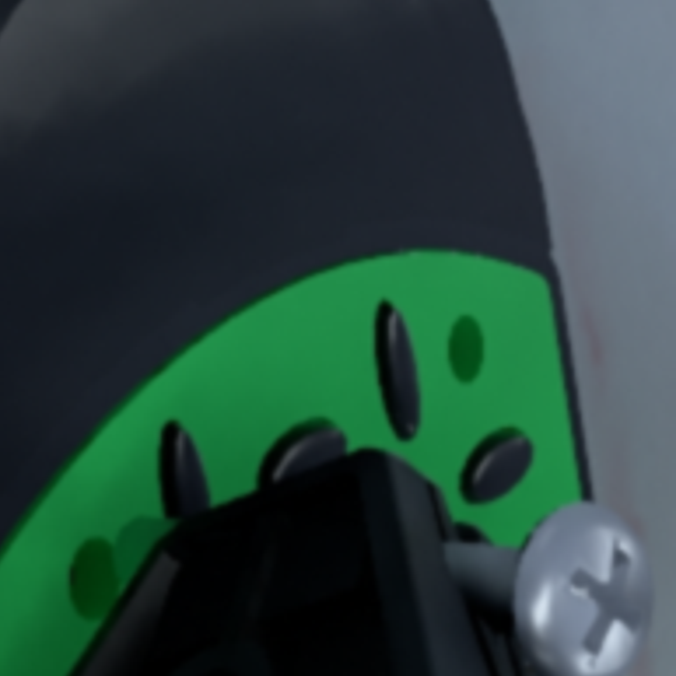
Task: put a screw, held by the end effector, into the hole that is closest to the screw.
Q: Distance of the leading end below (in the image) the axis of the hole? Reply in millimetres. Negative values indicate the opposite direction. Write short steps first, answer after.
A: Leading end at (142, 554), hole at (95, 579)
Gap along the axis ≈ 3.6 mm
Pushed straight in, it lands at (87, 550)
Its miss has a component of 28.7 px toward the top of the picture
Scale that way ≈ 19.78 px/mm
Offset = 28.7 / 19.78 = 1.5 mm
Answer: -1.5

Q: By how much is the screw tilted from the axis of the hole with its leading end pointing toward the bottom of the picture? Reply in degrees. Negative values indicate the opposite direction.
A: -1

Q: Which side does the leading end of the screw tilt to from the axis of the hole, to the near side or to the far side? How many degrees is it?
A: 15° to the far side
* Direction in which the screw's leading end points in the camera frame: [-0.60, 0.04, 0.80]
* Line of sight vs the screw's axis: 38°
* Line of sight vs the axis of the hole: 52°
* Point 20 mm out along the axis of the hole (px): (432, 607)
